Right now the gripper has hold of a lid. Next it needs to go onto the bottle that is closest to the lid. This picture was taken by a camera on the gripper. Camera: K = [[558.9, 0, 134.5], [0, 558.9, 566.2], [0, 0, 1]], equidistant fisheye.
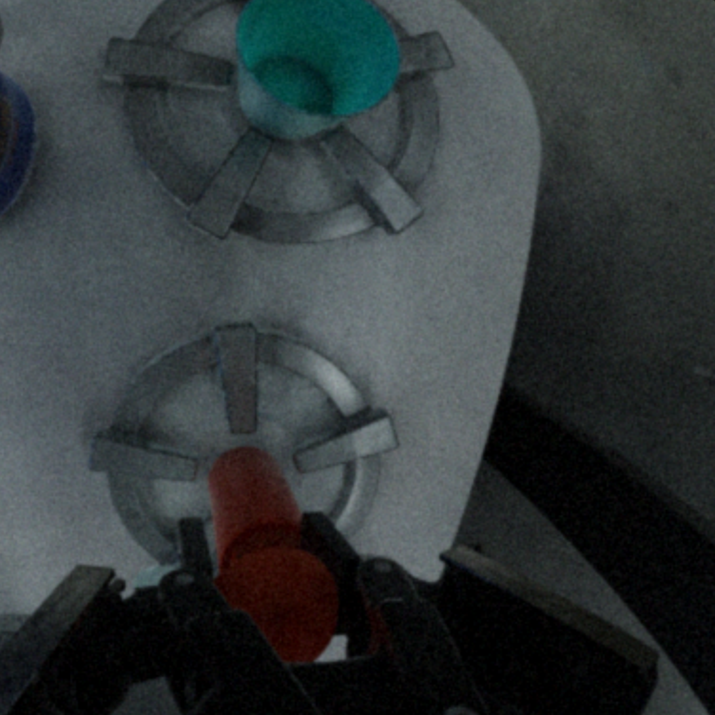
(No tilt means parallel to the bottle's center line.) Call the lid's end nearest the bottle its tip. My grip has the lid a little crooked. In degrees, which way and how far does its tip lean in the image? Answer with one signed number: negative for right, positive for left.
5.5°

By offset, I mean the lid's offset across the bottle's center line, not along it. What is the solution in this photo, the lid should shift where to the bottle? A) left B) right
B

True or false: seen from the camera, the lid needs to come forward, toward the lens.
False

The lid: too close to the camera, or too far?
Too close
